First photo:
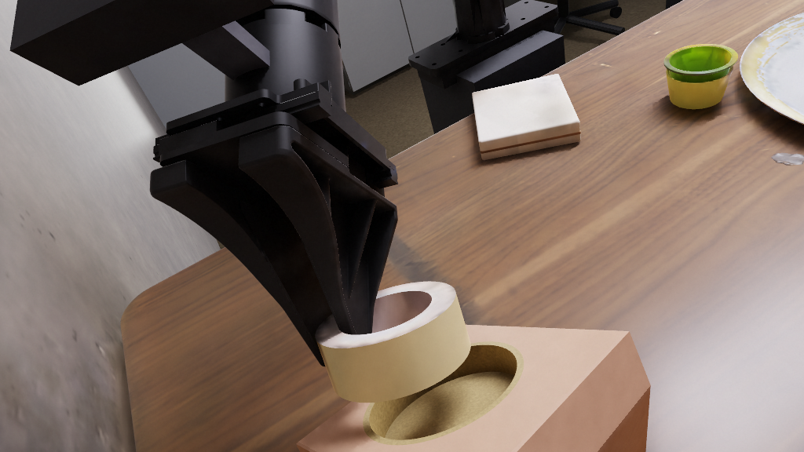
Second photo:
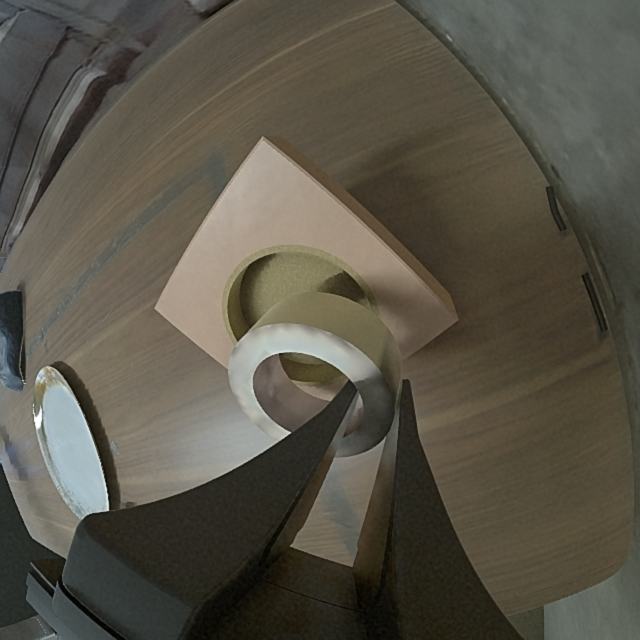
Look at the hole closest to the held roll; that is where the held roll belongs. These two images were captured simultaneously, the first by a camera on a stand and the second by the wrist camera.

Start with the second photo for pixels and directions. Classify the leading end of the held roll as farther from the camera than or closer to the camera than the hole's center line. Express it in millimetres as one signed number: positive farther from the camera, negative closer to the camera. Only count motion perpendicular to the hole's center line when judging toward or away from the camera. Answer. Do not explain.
5

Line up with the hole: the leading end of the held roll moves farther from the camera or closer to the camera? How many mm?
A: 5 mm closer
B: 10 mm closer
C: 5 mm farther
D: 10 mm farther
A

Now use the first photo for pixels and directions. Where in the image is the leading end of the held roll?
[401, 360]

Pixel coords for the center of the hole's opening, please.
[441, 387]

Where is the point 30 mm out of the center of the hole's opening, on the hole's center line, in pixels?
[415, 330]

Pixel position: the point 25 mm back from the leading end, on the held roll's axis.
[386, 313]

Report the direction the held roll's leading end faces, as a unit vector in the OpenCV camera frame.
[0.29, 0.94, 0.19]

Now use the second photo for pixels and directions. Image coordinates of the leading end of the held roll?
[325, 363]

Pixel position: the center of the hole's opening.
[297, 324]

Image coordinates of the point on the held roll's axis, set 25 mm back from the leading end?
[306, 399]

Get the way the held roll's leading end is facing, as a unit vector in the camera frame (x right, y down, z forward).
[0.31, -0.47, 0.83]

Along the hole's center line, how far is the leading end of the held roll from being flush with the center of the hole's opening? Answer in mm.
15 mm

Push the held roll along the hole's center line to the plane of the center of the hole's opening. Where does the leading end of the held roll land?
[330, 344]

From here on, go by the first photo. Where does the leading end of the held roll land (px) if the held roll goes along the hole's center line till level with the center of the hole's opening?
[413, 386]
